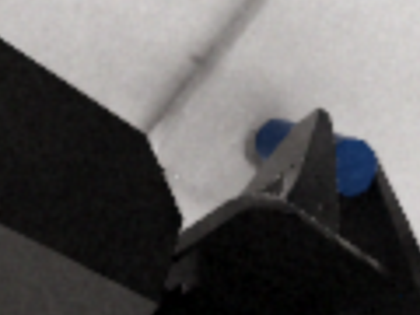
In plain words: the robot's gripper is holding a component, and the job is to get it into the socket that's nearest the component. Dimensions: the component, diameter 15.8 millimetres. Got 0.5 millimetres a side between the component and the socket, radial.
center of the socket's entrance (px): (267,147)
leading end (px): (276,141)
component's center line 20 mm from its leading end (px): (302,150)
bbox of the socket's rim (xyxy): [244, 123, 290, 170]
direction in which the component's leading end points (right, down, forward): [-0.51, -0.07, 0.86]
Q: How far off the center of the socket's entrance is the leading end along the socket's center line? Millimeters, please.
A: Hard to tell from this far: probably 0 to 8 mm. A closer look would help.
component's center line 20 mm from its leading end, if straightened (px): (299,157)
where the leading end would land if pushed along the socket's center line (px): (272,138)
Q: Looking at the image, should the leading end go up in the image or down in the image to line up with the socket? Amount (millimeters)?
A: 3.0 mm down
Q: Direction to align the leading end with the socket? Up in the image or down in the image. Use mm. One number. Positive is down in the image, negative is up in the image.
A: 3.0
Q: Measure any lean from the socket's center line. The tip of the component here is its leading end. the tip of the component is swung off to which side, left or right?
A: left
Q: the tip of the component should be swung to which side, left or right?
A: right
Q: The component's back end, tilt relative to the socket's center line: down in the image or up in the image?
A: up
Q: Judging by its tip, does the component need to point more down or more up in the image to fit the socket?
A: up
